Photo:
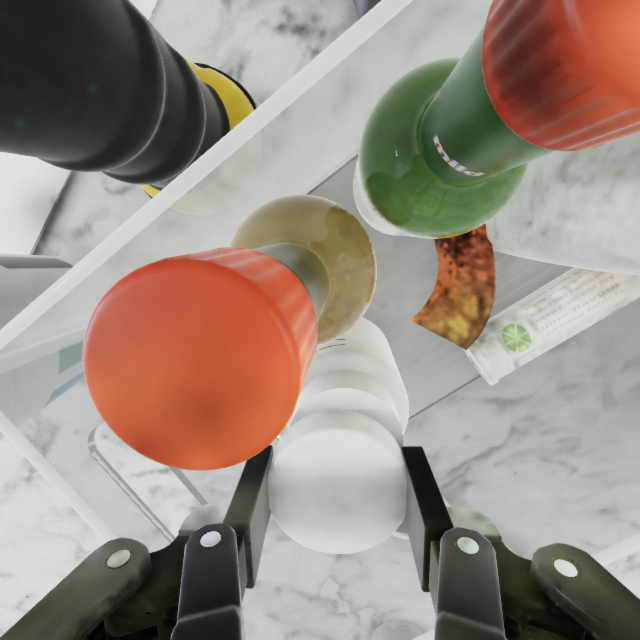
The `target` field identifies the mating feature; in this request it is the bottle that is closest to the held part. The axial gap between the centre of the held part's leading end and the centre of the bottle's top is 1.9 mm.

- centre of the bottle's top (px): [345, 441]
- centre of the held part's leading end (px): [337, 469]
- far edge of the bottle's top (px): [343, 491]
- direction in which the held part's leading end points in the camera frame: [0.04, -0.22, 0.97]
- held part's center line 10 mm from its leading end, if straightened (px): [336, 488]
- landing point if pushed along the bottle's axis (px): [337, 466]
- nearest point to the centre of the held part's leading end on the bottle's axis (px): [345, 444]

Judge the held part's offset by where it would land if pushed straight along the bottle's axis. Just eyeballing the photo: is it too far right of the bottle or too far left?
It's too far left.

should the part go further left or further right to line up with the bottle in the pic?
further right

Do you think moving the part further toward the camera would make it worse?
No

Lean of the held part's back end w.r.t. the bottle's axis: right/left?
right
